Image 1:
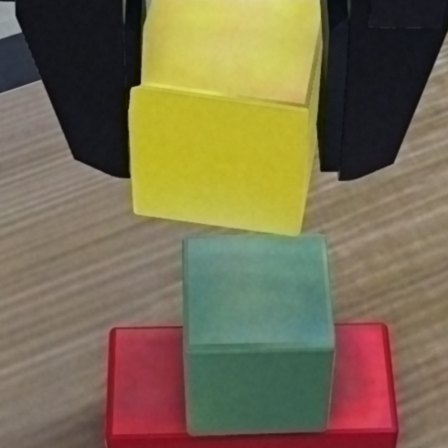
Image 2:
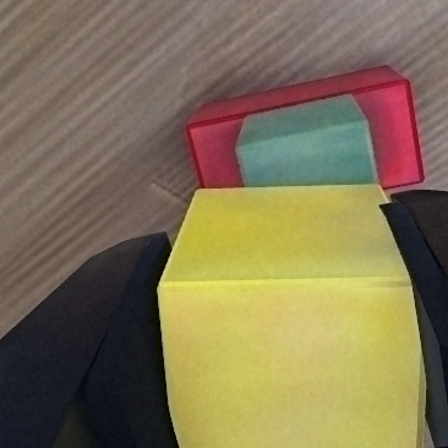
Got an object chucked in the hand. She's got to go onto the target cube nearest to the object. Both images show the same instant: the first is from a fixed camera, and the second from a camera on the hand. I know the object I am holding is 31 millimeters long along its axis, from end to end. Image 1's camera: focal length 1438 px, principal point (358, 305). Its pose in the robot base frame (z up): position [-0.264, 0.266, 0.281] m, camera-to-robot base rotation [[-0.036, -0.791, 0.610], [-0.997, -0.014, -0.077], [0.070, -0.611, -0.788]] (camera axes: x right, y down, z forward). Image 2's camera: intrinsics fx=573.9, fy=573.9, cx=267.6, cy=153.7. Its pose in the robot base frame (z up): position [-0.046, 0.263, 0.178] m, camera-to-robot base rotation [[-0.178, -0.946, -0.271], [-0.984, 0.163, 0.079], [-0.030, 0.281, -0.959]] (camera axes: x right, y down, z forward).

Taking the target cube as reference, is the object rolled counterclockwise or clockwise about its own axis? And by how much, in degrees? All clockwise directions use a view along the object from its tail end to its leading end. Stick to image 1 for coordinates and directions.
Clockwise, 11°
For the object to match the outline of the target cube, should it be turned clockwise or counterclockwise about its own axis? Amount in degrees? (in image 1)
Counterclockwise, 11°
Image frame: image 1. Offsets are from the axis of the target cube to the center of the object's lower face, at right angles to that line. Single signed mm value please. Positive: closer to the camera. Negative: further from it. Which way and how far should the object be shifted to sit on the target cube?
0.9
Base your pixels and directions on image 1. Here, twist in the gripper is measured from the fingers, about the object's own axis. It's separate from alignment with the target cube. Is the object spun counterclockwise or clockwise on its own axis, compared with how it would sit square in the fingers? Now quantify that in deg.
Clockwise, 10°
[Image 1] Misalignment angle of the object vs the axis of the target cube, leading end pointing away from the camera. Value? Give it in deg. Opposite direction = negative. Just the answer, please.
0
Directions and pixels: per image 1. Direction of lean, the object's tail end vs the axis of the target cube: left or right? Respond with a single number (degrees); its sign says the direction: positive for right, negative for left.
1
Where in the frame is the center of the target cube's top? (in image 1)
(257, 288)
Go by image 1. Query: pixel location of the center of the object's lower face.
(229, 166)
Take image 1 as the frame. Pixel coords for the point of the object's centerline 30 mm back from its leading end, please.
(232, 37)
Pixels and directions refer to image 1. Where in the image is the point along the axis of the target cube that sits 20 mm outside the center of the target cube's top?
(258, 220)
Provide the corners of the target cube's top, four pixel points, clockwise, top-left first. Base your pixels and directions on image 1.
(181, 232), (326, 230), (337, 347), (182, 351)
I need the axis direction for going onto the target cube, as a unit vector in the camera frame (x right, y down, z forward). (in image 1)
[-0.07, 0.61, 0.79]
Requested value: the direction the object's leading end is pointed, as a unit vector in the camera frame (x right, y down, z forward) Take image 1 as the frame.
[-0.09, 0.61, 0.79]
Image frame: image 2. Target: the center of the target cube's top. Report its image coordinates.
(313, 196)
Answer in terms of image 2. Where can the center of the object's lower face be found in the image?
(289, 269)
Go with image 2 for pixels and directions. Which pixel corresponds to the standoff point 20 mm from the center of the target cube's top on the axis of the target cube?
(318, 234)
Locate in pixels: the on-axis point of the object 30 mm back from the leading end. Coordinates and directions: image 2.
(296, 395)
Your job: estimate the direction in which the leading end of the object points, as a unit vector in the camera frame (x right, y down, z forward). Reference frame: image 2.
[0.01, -0.28, 0.96]
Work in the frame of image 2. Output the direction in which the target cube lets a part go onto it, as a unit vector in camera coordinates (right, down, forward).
[0.03, -0.28, 0.96]
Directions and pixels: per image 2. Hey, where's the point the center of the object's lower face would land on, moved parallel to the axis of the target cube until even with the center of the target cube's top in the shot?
(288, 196)
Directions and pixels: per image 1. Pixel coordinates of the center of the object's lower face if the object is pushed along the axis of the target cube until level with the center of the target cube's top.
(229, 284)
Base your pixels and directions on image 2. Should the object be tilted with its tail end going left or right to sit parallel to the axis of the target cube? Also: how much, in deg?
Left, 1°
